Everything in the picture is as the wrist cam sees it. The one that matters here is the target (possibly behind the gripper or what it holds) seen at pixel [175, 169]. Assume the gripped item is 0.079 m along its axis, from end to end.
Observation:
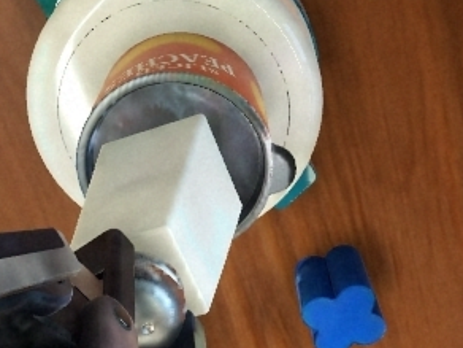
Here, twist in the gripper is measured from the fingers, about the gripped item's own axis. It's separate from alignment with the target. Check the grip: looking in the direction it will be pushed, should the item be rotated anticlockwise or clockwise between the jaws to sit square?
It should be rotated anticlockwise between the jaws.
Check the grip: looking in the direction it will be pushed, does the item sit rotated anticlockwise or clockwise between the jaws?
It sits rotated clockwise between the jaws.
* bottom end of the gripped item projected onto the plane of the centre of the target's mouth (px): (174, 169)
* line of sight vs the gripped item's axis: 29°
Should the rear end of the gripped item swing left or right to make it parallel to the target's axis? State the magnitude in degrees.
right, 4°
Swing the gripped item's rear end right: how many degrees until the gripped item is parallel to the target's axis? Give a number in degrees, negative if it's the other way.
4
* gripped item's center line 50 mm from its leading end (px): (147, 265)
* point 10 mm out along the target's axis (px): (174, 182)
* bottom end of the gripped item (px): (173, 175)
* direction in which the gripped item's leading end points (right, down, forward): [0.07, -0.53, 0.85]
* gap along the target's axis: 0.0050 m
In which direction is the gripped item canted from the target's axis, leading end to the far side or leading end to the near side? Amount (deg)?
near side, 5°
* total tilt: 7°
